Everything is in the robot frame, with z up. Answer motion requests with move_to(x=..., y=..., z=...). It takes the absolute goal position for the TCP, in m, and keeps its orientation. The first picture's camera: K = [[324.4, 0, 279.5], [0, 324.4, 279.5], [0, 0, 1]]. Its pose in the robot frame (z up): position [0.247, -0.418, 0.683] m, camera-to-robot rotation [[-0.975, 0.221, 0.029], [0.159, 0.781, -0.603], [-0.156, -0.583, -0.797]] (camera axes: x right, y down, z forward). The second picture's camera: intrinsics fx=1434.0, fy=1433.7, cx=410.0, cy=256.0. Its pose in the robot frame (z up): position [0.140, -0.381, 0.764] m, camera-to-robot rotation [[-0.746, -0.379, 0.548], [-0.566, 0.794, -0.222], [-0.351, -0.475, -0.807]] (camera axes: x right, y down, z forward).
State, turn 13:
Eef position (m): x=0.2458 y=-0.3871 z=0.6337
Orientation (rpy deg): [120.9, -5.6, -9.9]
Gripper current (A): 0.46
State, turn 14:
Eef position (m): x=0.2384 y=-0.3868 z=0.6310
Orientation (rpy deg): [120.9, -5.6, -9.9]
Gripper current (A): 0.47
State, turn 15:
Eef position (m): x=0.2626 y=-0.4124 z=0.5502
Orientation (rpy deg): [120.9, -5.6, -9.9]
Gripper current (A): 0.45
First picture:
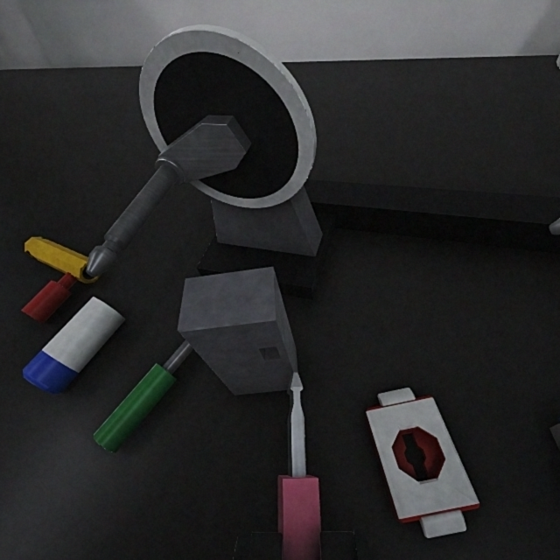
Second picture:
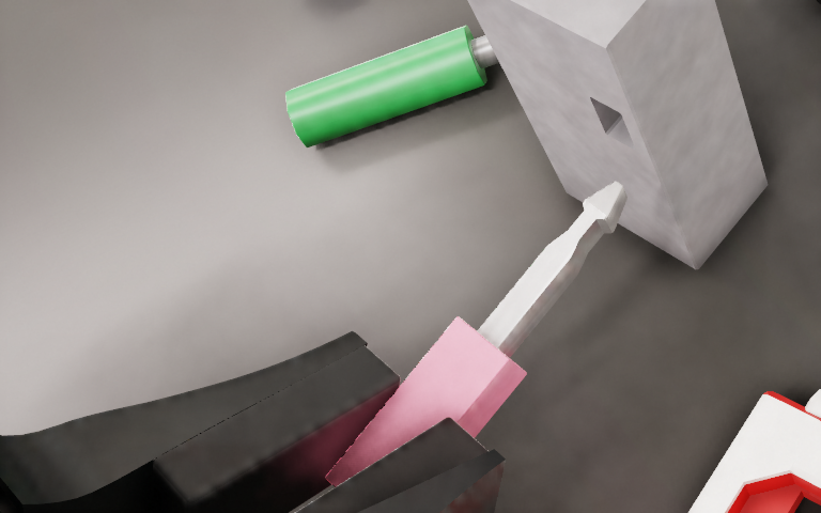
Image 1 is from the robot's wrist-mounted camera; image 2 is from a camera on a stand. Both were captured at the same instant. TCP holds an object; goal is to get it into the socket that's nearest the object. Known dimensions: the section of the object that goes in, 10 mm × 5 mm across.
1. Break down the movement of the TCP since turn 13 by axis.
x=0.0168 y=-0.0253 z=-0.0835
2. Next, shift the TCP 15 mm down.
move_to(x=0.2626, y=-0.4124, z=0.5352)
